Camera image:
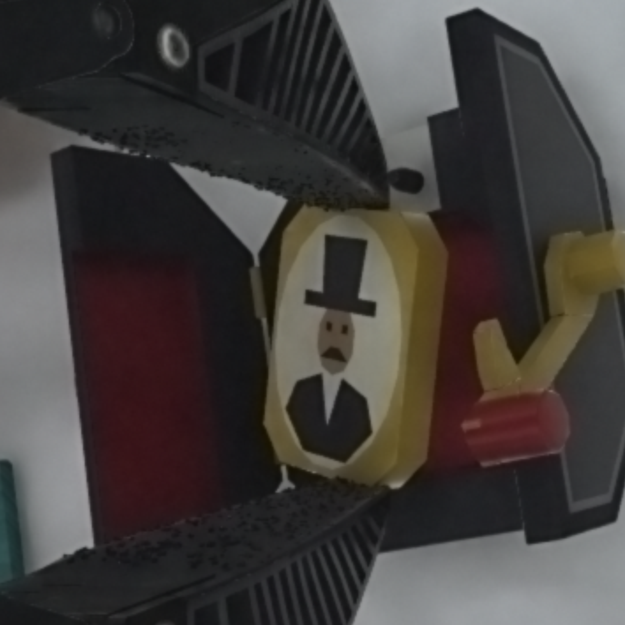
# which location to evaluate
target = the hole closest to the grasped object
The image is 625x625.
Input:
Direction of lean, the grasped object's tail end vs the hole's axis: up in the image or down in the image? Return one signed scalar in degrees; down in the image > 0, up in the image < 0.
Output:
1

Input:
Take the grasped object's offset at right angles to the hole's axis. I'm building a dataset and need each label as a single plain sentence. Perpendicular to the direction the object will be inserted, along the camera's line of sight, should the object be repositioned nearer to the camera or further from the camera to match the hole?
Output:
It should be repositioned further from the camera.

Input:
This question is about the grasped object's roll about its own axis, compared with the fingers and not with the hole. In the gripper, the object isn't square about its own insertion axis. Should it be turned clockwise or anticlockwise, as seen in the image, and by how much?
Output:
anticlockwise, 8°

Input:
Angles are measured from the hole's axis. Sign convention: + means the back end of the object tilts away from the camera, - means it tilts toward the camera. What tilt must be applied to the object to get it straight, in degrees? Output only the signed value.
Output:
-14

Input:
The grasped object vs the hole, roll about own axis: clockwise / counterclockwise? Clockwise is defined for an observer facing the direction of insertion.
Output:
clockwise

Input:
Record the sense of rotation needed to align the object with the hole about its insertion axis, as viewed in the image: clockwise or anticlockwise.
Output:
anticlockwise

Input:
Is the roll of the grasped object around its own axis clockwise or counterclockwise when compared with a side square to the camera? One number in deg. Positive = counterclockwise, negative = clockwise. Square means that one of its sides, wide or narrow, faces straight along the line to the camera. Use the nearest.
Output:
-7
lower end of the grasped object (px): (369, 341)
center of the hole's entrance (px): (424, 349)
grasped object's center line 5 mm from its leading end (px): (345, 341)
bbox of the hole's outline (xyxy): [332, 215, 524, 484]
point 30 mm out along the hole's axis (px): (317, 348)
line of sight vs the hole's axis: 36°
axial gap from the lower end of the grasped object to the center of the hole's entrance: 18.9 mm
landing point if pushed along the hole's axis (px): (432, 343)
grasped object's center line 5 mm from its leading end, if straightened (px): (350, 341)
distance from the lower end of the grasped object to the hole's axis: 2.1 mm
